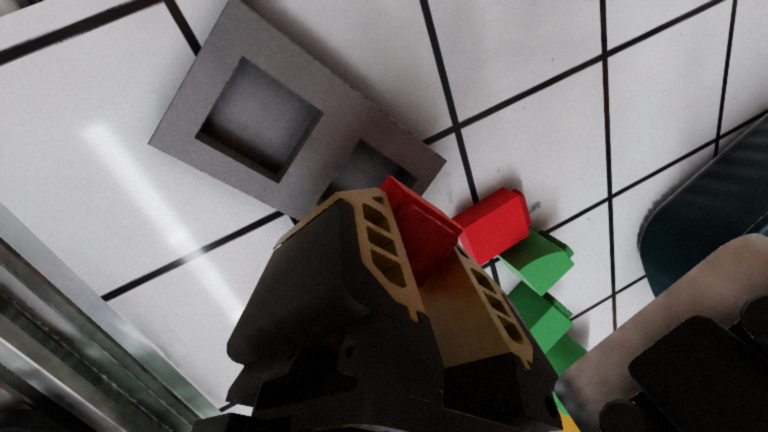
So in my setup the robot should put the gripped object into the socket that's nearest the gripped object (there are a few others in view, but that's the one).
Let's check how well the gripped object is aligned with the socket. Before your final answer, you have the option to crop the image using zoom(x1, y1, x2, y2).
zoom(250, 80, 470, 300)
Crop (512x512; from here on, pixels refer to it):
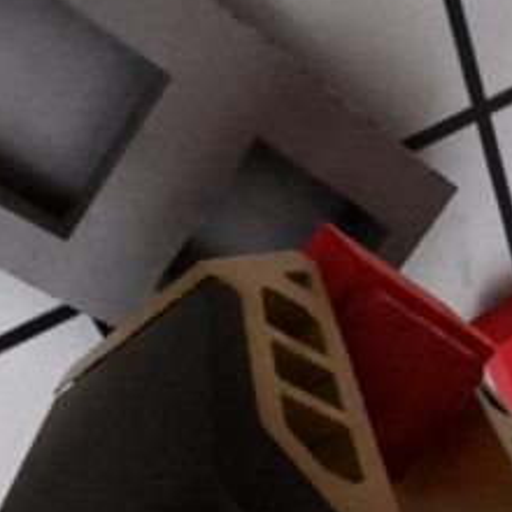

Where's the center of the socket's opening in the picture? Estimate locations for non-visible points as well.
(276, 258)

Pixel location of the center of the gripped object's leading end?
(336, 333)

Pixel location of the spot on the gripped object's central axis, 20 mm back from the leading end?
(376, 387)

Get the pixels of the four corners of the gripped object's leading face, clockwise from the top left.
(323, 219), (447, 305), (347, 433), (217, 364)

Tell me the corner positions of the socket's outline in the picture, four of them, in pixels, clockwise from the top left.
(256, 134), (391, 229), (294, 366), (152, 289)

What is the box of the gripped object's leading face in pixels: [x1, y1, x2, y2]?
[217, 219, 447, 433]

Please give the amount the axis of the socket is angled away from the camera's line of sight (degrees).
25°

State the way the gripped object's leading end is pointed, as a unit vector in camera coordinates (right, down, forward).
[-0.30, -0.41, 0.86]

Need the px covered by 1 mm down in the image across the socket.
4.6

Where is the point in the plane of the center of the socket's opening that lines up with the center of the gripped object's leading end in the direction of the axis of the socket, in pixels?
(292, 281)

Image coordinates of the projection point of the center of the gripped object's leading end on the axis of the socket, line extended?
(318, 308)

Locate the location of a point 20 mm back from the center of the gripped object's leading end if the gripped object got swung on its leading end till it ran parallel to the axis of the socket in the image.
(378, 384)

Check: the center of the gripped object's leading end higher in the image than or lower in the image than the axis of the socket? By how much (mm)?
lower, 5.6 mm

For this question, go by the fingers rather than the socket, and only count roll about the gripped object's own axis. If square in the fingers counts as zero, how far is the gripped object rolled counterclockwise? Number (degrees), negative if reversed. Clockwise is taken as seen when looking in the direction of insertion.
0

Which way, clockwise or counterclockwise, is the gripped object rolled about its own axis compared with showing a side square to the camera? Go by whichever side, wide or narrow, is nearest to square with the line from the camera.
counterclockwise

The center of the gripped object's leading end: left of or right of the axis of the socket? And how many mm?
right, 3.4 mm

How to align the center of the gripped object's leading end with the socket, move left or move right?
left

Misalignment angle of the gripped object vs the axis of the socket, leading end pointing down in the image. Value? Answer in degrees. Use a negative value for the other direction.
-1
